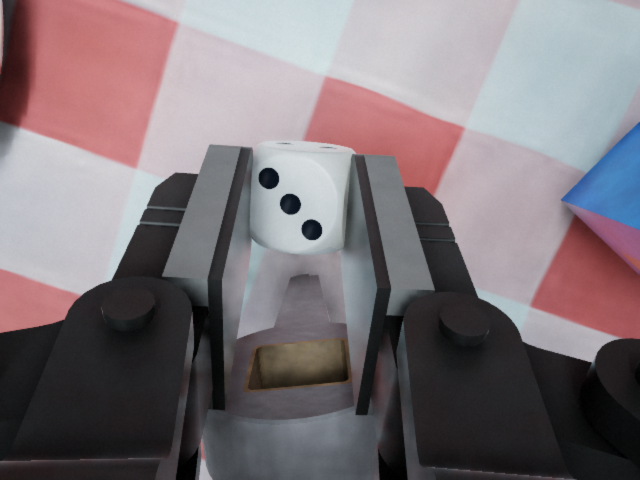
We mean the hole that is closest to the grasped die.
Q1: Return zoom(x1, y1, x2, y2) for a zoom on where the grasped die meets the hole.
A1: zoom(160, 40, 540, 420)
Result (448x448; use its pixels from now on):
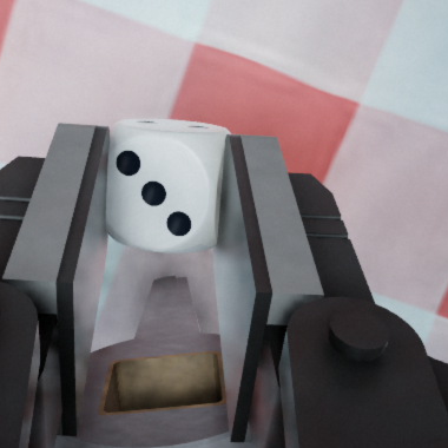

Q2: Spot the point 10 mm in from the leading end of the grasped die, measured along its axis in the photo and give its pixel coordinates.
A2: [169, 174]

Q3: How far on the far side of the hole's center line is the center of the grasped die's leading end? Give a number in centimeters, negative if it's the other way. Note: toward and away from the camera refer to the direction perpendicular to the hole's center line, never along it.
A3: 0.0

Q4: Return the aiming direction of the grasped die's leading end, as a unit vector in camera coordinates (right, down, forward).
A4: [-0.07, 0.96, 0.26]

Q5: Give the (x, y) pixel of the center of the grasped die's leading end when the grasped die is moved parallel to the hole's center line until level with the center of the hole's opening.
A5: [180, 378]

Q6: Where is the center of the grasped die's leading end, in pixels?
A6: [165, 238]

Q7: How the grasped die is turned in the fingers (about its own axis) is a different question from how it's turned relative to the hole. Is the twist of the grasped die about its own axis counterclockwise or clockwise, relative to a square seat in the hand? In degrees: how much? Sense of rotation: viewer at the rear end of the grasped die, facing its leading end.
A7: 15° clockwise

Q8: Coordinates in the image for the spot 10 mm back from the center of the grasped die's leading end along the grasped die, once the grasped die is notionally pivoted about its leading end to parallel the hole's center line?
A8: [158, 174]

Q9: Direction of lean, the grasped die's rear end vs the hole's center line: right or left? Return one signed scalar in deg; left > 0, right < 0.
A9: -9

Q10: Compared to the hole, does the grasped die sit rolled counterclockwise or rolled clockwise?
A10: Clockwise

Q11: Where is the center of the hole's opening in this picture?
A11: [164, 380]

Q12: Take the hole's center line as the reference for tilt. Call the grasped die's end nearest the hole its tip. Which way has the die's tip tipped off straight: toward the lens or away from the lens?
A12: Away from the lens, by 2°.

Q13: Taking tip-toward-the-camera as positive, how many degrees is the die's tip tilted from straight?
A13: -2 degrees
